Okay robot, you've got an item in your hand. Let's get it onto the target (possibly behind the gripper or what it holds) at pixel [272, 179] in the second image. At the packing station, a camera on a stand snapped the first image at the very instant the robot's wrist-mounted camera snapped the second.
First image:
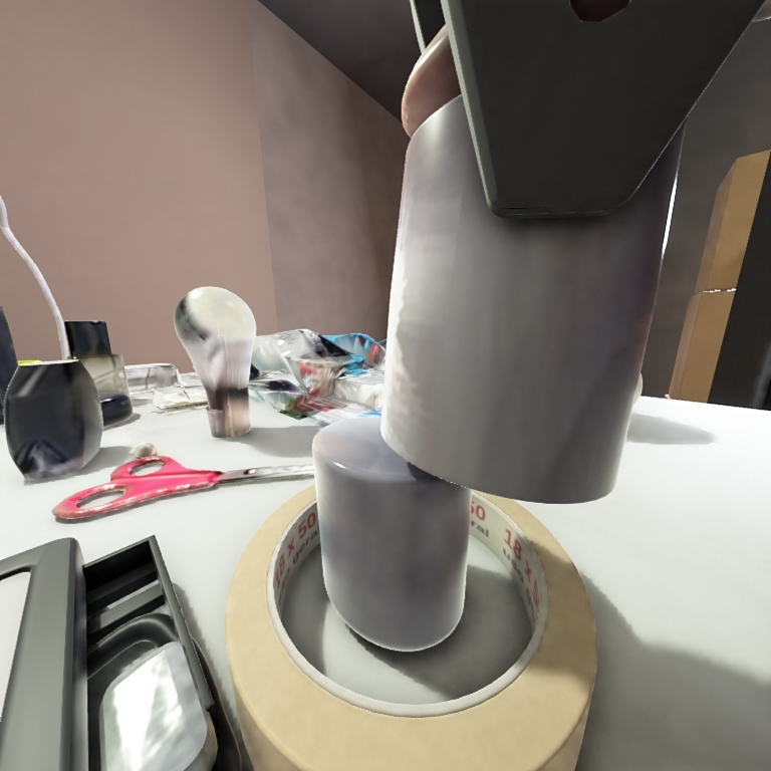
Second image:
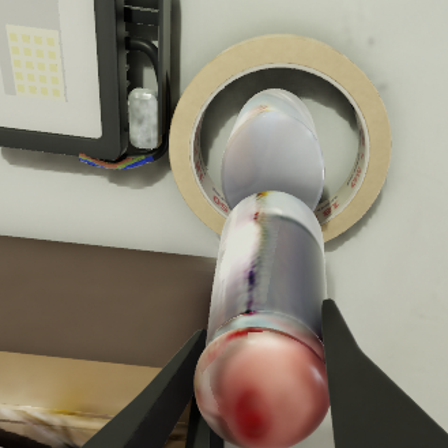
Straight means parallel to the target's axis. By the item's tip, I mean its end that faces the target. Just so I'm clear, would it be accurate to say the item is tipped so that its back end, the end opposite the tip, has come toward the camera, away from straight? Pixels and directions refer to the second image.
No
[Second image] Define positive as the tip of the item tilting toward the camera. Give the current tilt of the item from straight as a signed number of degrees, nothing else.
4
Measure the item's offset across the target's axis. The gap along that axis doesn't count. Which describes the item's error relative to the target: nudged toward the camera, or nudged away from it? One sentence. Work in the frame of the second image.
It's nudged away from the camera.
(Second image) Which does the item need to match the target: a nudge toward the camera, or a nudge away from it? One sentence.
It needs a nudge toward the camera.
